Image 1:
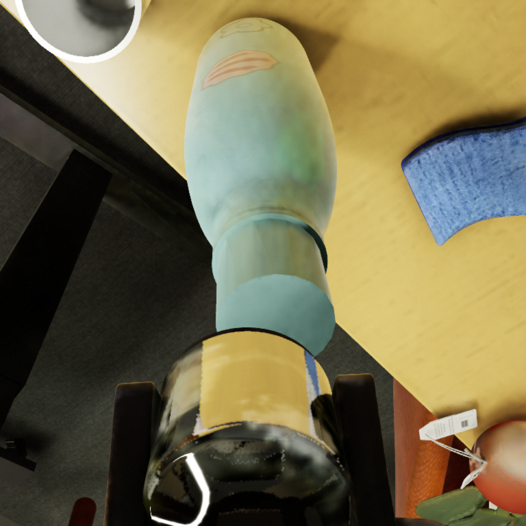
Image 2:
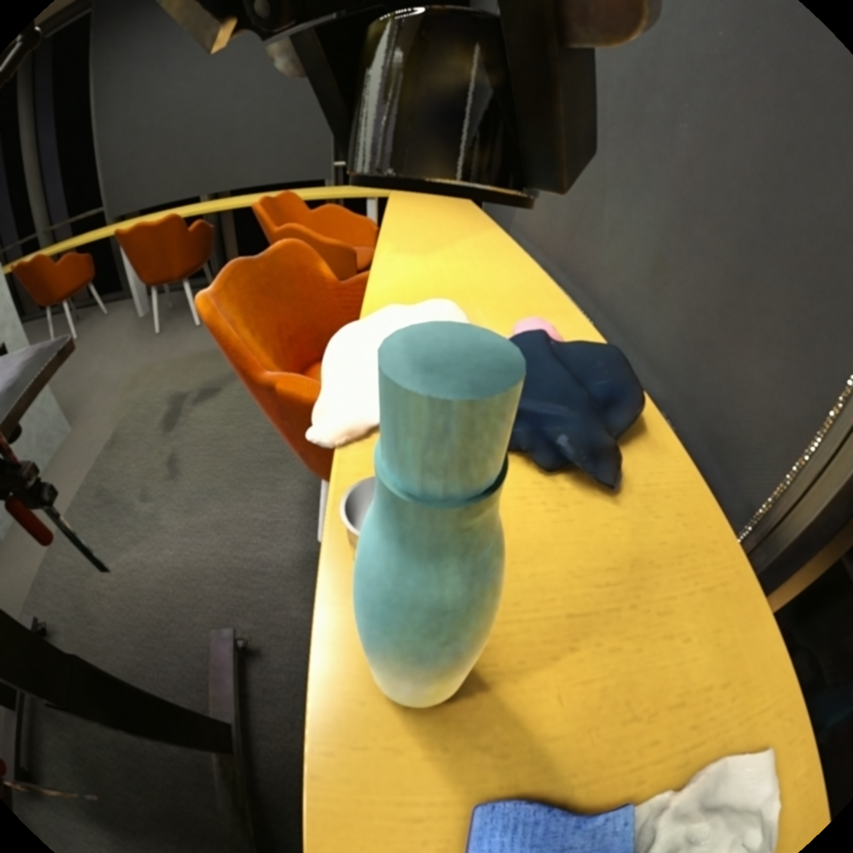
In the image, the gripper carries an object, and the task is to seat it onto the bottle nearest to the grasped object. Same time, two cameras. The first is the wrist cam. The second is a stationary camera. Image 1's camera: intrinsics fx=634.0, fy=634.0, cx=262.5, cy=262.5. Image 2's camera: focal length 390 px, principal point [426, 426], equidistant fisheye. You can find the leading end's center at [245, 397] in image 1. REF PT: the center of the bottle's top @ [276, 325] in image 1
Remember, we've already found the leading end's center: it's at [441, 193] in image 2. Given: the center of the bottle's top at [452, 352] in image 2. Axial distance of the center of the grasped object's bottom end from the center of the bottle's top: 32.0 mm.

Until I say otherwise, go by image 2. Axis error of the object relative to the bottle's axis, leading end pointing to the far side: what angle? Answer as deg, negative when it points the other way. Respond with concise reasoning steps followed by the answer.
If it were straight, the object would be seen about 83° from end-on
It's seen about 87° from end-on
Its back end leans 87 - 83 = 4° to the far side, so its leading end points to the near side
Final answer: -4
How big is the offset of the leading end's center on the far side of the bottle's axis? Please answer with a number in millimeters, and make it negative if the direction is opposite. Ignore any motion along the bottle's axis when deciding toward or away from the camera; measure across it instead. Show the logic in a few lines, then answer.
Image 2: leading end at [441, 193], bottle at [452, 352]
Image 1: leading end at [245, 397], bottle at [276, 325]
Let g be the gap along the axis, d the offset away from image 2's camera, and s the offset to the right in image 2
s ≈ -4.6 mm
In image 2 it looks 31.8 mm out along the axis: 0.87 g + 0.5 d + 0.02 s = 31.8
In image 1 it looks 15.2 mm out along the axis: 0.6 g - 0.69 d - 0.4 s = 15.2
Solving: g = 31.9 mm, d = 8.3 mm
Final answer: 8.3
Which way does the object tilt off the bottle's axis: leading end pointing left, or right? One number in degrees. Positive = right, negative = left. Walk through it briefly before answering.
Leading end at [441, 193]
30 mm back along its center line: [462, 55]
If it were straight, that would be at [450, 51]
The difference has a component of 12.4 px right
At about 5.43 px/mm, that's 12.4 / 5.43 = 2.3 mm
Its back end leans asin(2.3 / 30) = 4° that way, so its leading end points left
Final answer: -4
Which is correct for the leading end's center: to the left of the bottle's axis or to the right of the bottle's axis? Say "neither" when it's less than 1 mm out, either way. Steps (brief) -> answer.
Leading end at [441, 193], bottle at [452, 352]
Gap along the axis ≈ 32.0 mm
Pushed straight on, it lands at [433, 333]
Its miss has a component of 20.6 px left
Scale that way ≈ 4.51 px/mm
Offset = 20.6 / 4.51 = 4.6 mm
Final answer: left
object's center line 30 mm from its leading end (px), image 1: [251, 501]
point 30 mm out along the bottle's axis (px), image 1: [283, 404]
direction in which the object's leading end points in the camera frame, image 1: [-0.06, -0.42, 0.90]
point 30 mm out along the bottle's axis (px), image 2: [464, 211]
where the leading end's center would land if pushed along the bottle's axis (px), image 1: [244, 312]
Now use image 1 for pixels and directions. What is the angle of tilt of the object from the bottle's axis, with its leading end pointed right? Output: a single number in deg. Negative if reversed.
-1
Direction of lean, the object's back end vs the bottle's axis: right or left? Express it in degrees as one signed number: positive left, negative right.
-1
